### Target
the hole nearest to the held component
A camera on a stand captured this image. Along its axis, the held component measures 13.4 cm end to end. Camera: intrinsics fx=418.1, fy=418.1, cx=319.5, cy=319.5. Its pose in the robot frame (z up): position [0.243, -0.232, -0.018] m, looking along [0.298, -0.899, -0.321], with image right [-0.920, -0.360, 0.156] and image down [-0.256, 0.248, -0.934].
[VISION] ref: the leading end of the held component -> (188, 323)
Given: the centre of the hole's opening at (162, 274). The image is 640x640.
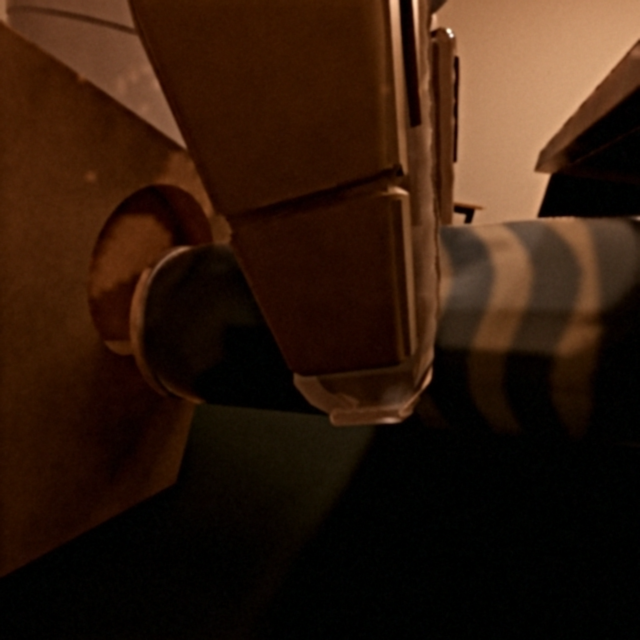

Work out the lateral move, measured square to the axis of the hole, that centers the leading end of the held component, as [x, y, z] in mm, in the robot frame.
[0.0, 5.5, 16.3]
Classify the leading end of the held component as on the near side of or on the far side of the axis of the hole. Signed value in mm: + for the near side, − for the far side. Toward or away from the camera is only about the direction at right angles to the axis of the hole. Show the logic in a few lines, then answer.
Leading end at (188, 323), hole at (162, 274)
Gap along the axis ≈ 6.8 mm
Pushed straight in, it lands at (171, 318)
Its miss has a component of 22.3 px to the far side
Scale that way ≈ 1.96 px/mm
Offset = 22.3 / 1.96 = 11.4 mm
Answer: -11.4
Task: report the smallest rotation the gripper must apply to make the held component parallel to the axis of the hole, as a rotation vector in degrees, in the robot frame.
[0, -14, -1]
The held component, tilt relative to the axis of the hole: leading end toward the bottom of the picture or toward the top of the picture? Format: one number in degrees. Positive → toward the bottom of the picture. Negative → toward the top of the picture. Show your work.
Leading end at (188, 323)
50 mm back along its center line: (327, 325)
If it were straight, that would be at (324, 366)
The difference has a component of 39.4 px toward the top of the picture
At about 3.35 px/mm, that's 39.4 / 3.35 = 11.8 mm
Its back end leans asin(11.8 / 50) = 14° that way, so its leading end points toward the bottom of the picture
Answer: 14
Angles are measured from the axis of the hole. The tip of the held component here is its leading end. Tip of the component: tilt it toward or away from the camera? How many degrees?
Toward, 5°
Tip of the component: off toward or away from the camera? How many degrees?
Away, 5°
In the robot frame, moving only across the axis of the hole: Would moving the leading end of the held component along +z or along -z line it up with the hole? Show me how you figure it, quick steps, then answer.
Move toward the bottom of the picture ≈ -12.9 mm, along [0.00, 0.39, -0.92]
Move to the far side ≈ -11.4 mm, along [0.00, -0.92, -0.39]
z: -12.9 × -0.92 + -11.4 × -0.39 = 16.3 mm
Answer: +z
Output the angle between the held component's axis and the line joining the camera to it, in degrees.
52°
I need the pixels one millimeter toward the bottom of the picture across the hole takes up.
3.1
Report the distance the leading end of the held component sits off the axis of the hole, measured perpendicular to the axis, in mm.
17.2 mm
